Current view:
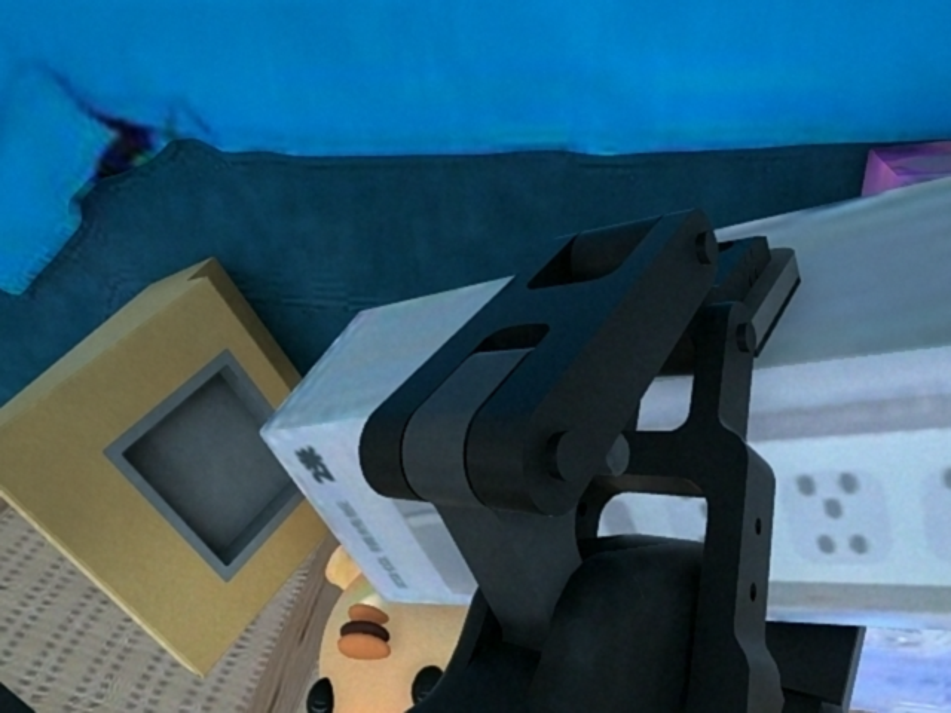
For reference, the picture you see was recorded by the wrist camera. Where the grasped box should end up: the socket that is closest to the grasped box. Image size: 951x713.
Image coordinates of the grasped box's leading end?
(370, 453)
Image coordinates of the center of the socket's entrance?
(226, 465)
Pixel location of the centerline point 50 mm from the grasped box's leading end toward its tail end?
(495, 443)
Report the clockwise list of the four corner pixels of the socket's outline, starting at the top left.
(120, 453), (227, 363), (312, 474), (226, 567)
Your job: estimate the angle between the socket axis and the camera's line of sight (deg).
27°
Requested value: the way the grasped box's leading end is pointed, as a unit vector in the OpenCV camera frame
[-0.85, 0.14, 0.51]
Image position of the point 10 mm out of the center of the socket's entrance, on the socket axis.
(236, 467)
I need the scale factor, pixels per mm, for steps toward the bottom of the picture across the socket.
2.0
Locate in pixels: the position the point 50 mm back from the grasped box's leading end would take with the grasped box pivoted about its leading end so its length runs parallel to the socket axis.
(474, 466)
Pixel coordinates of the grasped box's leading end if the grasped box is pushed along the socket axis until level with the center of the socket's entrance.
(194, 432)
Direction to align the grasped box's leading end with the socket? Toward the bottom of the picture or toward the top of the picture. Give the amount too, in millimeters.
Down, 13.4 mm
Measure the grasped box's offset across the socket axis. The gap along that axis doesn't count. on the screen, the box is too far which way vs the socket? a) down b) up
b
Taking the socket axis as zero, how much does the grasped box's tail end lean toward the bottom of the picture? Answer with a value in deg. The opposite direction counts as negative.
-10
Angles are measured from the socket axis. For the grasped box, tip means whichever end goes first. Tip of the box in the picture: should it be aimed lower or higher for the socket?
higher
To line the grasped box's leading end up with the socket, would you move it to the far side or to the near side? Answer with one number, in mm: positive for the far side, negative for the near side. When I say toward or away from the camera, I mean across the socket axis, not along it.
20.0
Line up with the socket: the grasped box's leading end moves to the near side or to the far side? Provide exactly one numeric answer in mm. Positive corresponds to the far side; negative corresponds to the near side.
20.0
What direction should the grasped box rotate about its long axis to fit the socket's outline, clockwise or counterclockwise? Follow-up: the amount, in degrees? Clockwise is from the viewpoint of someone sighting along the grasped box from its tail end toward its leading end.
0°
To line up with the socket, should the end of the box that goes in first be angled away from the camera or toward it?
away
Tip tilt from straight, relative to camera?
11° toward the camera.
